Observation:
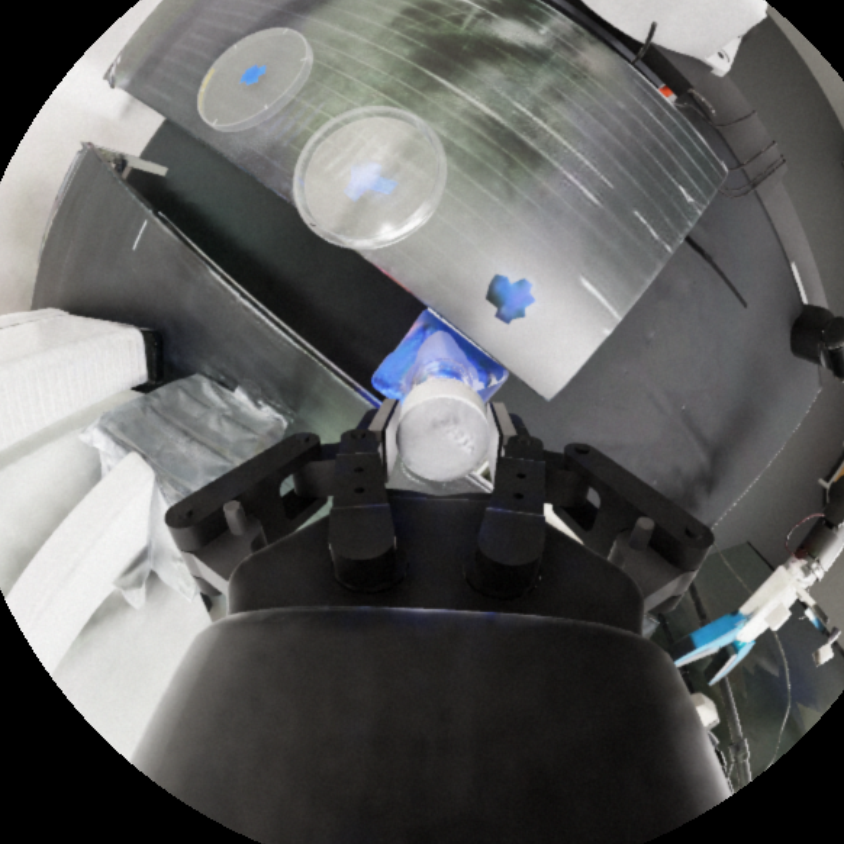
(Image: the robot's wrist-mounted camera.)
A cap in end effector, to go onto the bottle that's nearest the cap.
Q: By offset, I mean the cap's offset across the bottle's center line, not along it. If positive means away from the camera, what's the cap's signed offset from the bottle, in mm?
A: -3.1 mm
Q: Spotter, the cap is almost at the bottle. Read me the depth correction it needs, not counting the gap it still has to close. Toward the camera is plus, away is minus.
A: -3.1 mm
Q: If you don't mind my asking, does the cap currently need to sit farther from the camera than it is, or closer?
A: farther
